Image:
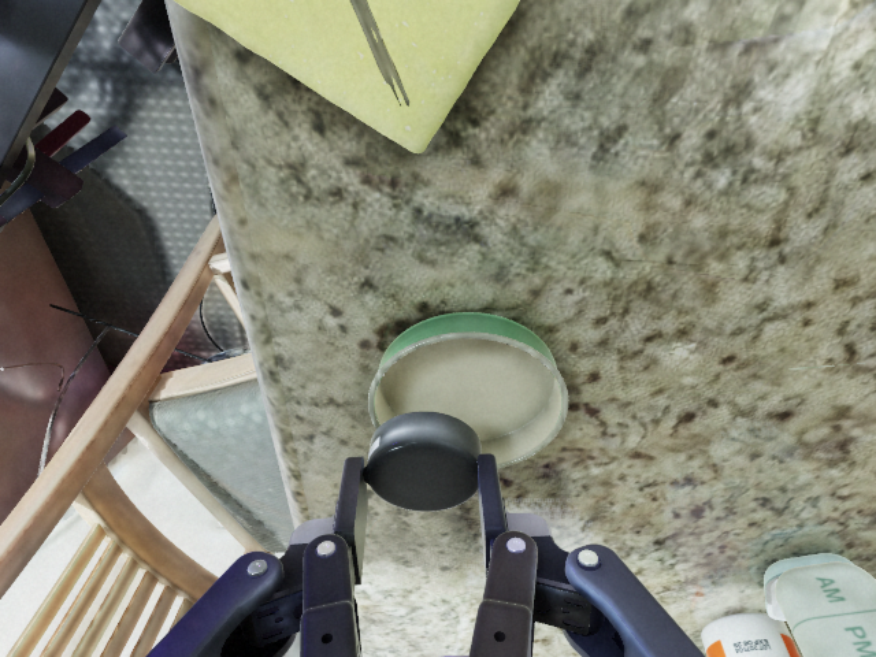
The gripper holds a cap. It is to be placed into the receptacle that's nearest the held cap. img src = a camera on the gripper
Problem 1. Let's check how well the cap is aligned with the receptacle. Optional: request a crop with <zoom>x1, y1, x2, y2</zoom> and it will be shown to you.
<zoom>240, 150, 720, 630</zoom>
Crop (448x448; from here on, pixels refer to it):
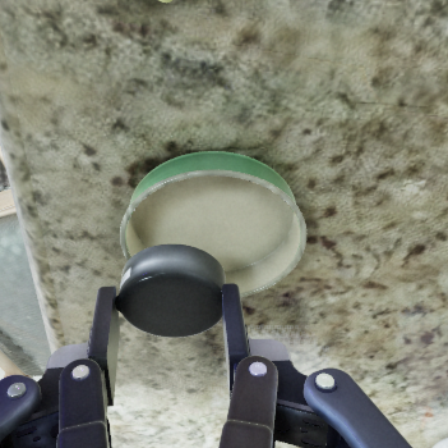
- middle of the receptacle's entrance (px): (212, 244)
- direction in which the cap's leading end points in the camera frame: [0.01, -0.63, 0.78]
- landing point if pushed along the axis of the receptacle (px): (175, 254)
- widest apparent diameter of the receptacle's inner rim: 176 px
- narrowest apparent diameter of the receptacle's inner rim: 121 px
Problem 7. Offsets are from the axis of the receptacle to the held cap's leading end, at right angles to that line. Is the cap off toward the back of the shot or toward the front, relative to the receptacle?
Toward the back
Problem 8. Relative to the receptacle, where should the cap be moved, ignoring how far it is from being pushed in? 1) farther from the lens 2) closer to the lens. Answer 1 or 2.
2
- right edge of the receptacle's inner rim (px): (301, 246)
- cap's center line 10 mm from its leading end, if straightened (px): (172, 299)
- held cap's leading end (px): (173, 278)
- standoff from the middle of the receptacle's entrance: 12 mm
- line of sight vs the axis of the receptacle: 48°
